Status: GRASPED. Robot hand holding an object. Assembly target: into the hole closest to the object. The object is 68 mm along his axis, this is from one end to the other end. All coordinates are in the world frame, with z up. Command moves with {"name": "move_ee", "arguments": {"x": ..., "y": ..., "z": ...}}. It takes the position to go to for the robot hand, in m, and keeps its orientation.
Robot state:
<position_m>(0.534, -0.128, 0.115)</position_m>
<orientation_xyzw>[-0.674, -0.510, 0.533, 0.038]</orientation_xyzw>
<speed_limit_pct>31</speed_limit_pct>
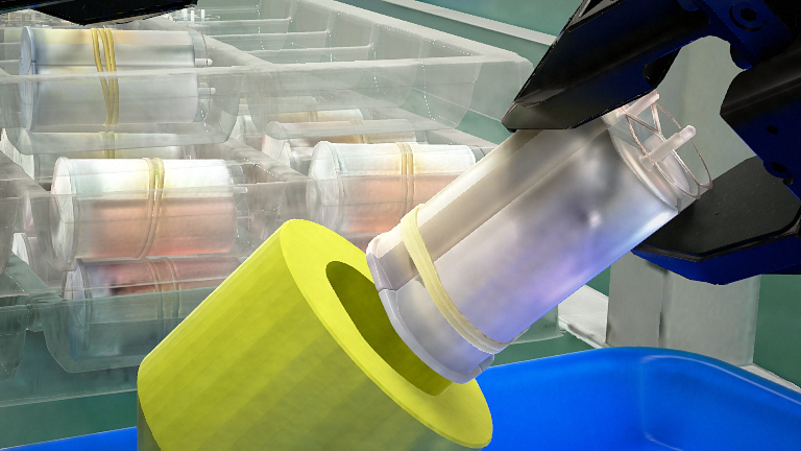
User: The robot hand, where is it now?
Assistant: (0.534, -0.128, 0.115)
